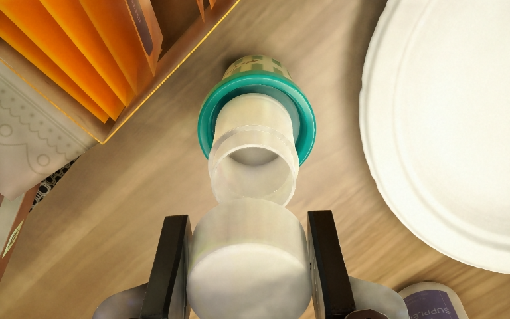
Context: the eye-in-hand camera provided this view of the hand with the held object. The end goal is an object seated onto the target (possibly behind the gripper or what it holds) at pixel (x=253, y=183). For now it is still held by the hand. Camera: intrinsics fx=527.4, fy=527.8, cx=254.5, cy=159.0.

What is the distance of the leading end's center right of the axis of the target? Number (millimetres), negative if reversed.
-0.5

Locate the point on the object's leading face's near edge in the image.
[250, 197]

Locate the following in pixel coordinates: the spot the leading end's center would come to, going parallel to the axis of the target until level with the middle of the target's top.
[251, 183]

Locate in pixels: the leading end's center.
[249, 244]

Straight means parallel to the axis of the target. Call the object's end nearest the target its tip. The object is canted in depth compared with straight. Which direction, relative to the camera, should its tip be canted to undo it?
Away from the camera

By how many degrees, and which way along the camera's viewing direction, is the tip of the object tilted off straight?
4.1° toward the camera

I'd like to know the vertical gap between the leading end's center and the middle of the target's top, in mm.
35.7

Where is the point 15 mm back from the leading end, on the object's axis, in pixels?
[249, 282]

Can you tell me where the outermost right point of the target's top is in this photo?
[296, 184]

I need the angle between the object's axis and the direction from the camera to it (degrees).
40.0

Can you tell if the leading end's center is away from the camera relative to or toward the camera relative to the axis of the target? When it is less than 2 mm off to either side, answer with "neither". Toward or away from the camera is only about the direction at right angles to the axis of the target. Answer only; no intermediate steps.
neither

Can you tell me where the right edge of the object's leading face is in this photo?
[306, 245]

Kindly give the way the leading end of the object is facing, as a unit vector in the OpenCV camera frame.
[-0.01, -0.51, 0.86]

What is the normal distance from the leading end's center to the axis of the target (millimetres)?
0.5

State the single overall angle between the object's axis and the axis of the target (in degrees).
4.4
